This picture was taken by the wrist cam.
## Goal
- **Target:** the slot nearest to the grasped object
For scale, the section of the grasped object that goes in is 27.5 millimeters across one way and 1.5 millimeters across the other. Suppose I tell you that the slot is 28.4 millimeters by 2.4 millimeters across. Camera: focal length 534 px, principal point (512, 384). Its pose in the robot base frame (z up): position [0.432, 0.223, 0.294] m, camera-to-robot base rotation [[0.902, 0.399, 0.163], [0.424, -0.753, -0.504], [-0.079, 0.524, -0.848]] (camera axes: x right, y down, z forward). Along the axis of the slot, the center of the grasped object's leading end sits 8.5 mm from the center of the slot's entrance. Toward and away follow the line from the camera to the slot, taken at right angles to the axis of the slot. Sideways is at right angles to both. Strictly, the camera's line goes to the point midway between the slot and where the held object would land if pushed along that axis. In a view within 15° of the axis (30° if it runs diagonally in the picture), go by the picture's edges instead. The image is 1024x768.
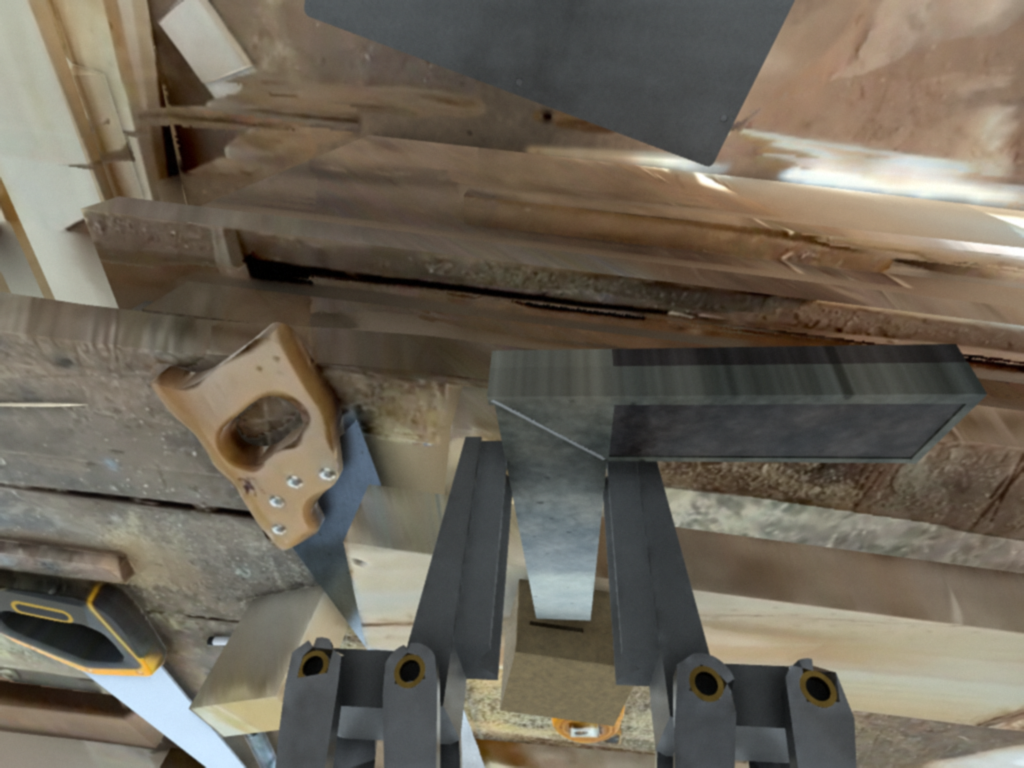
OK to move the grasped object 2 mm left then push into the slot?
Not yet. Tilt the grasped object's rear end 5 degrees right and 23 degrees away from the camera, pivoting on its leading end. Then make that move, and guide it straight in.
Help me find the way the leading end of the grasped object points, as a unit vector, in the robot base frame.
[0.45, -0.82, -0.36]
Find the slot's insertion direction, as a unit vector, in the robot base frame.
[0.29, -0.96, 0.00]
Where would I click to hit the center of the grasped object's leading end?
(563, 617)
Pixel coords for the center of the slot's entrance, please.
(556, 626)
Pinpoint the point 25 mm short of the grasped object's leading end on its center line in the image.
(562, 603)
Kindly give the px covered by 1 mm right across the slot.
2.0
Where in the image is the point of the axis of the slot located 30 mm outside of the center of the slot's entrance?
(568, 590)
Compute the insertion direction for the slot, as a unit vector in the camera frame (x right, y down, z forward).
[-0.15, 0.84, 0.53]
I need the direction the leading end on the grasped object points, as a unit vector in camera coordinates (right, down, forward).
[0.09, 0.61, 0.79]
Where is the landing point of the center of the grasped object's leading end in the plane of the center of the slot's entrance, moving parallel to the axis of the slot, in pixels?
(560, 627)
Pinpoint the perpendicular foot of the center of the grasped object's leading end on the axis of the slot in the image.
(559, 616)
